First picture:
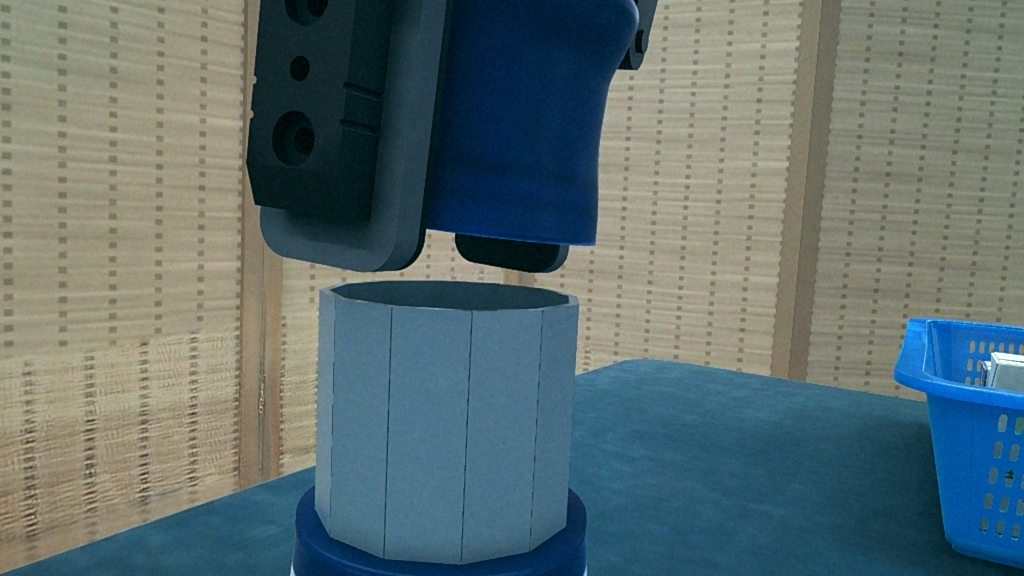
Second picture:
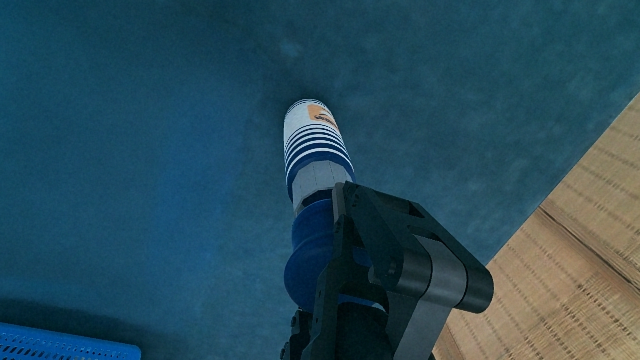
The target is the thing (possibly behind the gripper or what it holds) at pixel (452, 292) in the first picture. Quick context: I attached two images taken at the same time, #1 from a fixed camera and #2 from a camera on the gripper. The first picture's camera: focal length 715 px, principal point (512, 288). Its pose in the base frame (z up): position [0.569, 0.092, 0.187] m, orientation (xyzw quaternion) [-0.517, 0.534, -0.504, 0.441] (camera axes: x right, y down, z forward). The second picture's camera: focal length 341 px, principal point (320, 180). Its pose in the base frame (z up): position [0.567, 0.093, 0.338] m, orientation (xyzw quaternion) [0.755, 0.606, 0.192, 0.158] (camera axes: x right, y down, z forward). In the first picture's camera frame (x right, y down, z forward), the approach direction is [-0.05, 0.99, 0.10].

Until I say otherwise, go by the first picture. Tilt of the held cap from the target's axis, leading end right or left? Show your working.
Leading end at (452, 224)
30 mm back along its center line: (476, 36)
If it were straight, that would be at (460, 35)
The difference has a component of 15.9 px right
At about 6.32 px/mm, that's 15.9 / 6.32 = 2.5 mm
Its back end leans asin(2.5 / 30) = 5° that way, so its leading end points left
Answer: left
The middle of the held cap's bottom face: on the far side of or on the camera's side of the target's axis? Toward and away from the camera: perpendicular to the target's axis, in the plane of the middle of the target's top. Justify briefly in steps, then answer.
The first picture: leading end at (452, 224), target at (452, 292)
The second picture: leading end at (333, 234), target at (328, 216)
Let g be the gap along the axis, d the offset away from the first picture's camera, and s the offset to the right in the first picture
s ≈ -0.5 mm
In the first picture it looks 11.2 mm out along the axis: 0.99 g + 0.11 d = 11.2
In the second picture it looks 10.2 mm out along the axis: 0.57 g + 0.82 d + 0.01 s = 10.2
Solving: g = 10.8 mm, d = 5.0 mm
Answer: far side
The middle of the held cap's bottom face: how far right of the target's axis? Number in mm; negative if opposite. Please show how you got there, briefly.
Leading end at (452, 224), target at (452, 292)
Gap along the axis ≈ 10.7 mm
Pushed straight on, it lands at (450, 289)
Its miss has a component of 2.9 px left
Scale that way ≈ 6.21 px/mm
Offset = 2.9 / 6.21 = 0.5 mm
Answer: -0.5
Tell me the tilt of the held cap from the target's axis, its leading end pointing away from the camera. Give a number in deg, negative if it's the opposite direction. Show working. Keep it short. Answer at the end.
If it were straight, the held cap would be seen about 89° from end-on
It's seen about 87° from end-on
Its back end leans 89 - 87 = 2° towards the camera, so its leading end points away from the camera
Answer: 2
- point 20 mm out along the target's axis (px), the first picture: (458, 165)
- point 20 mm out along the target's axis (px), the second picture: (332, 238)
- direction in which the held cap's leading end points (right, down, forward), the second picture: [-0.01, -0.47, 0.89]
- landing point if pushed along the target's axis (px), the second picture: (330, 223)
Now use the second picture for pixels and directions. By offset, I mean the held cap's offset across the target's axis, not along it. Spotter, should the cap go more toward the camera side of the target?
Yes
